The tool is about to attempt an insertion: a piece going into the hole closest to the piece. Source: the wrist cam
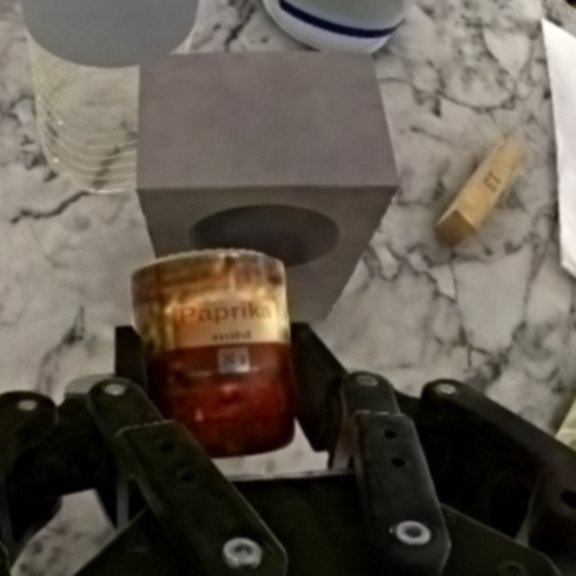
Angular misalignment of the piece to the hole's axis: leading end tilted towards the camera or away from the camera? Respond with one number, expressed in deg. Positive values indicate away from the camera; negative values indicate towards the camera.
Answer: -9
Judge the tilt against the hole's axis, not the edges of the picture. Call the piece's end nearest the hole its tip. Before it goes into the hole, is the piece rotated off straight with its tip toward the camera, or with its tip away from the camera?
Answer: It's rotated with its tip toward the camera.
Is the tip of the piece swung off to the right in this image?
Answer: No.
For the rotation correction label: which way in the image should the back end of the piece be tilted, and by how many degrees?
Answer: Left, 4°
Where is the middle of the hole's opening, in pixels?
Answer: (263, 240)
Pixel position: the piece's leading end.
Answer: (205, 263)
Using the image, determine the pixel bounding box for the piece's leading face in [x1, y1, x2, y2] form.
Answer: [139, 245, 271, 278]
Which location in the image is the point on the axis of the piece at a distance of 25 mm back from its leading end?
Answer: (213, 348)
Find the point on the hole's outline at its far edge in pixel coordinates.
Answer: (261, 269)
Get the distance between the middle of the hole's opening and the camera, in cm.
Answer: 17.6 cm
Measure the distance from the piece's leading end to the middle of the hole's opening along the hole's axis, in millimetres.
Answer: 7
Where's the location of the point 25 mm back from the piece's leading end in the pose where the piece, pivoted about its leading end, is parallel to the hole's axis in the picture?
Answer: (206, 346)
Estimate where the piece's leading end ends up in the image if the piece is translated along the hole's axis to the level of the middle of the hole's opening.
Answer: (205, 240)
